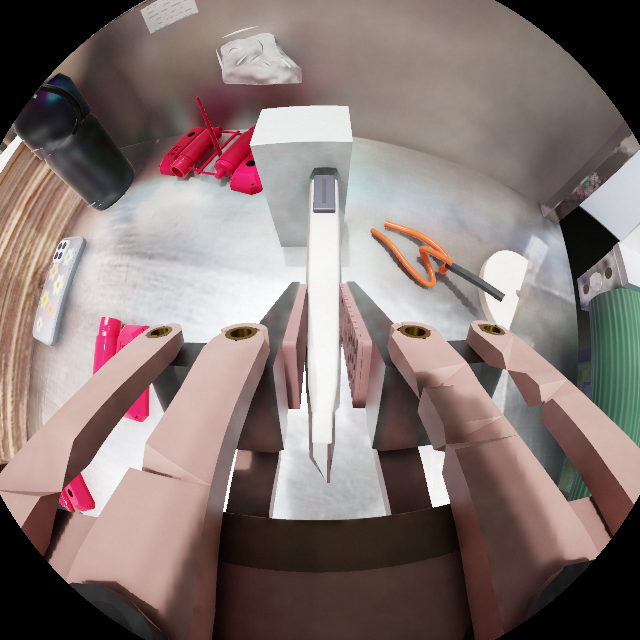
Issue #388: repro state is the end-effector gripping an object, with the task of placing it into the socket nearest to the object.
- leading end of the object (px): [324, 179]
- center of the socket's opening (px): [324, 174]
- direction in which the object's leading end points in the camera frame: [0.01, -0.97, 0.25]
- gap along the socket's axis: 4.8 mm
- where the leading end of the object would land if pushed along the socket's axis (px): [324, 174]
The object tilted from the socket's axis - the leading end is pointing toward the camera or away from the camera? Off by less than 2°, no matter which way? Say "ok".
ok
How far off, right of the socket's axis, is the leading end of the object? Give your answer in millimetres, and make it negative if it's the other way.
-0.6
